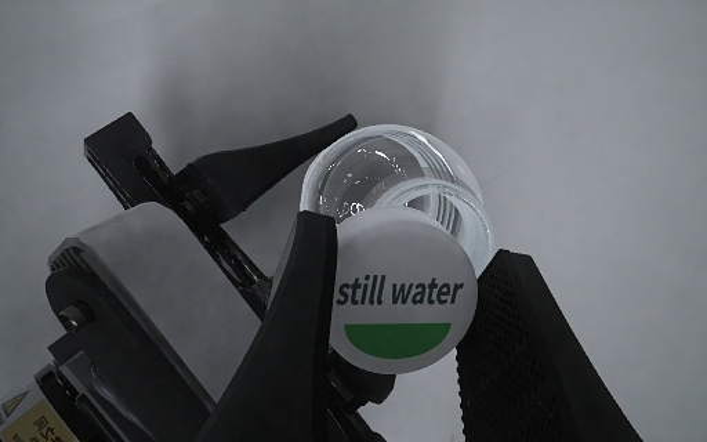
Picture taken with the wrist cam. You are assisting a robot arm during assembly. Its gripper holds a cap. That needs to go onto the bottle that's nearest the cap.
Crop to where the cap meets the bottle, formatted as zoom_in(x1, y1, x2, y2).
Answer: zoom_in(260, 112, 590, 442)
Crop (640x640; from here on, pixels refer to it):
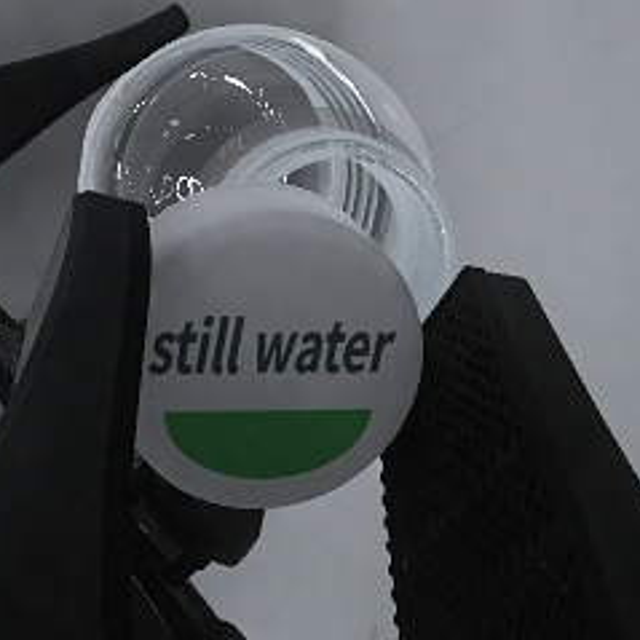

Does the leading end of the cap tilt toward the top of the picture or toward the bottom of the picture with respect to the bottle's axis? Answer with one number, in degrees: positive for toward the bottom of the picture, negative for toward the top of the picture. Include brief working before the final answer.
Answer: Leading end at [247, 325]
10 mm back along its center line: [268, 360]
If it were straight, that would be at [260, 345]
The difference has a component of 15.5 px toward the bottom of the picture
At about 10.12 px/mm, that's 15.5 / 10.12 = 1.5 mm
Its back end leans asin(1.5 / 10) = 9° that way, so its leading end points toward the top of the picture
Final answer: -9

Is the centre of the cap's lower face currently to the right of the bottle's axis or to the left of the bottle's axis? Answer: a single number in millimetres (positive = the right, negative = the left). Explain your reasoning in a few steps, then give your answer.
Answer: Leading end at [247, 325], bottle at [342, 259]
Gap along the axis ≈ 3.7 mm
Pushed straight on, it lands at [243, 319]
Its miss has a component of 98.3 px to the left
Scale that way ≈ 9.14 px/mm
Offset = 98.3 / 9.14 = 10.8 mm
Final answer: -10.8

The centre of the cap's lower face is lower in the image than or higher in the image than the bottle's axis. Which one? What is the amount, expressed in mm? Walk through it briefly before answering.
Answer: Leading end at [247, 325], bottle at [342, 259]
Gap along the axis ≈ 3.7 mm
Pushed straight on, it lands at [243, 319]
Its miss has a component of 59.1 px toward the bottom of the picture
Scale that way ≈ 9.12 px/mm
Offset = 59.1 / 9.12 = 6.5 mm
Final answer: lower, 6.5 mm

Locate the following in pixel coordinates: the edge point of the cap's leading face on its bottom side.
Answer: [242, 462]

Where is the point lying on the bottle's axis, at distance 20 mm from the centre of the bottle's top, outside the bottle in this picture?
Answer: [385, 288]

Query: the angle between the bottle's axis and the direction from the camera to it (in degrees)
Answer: 14 deg
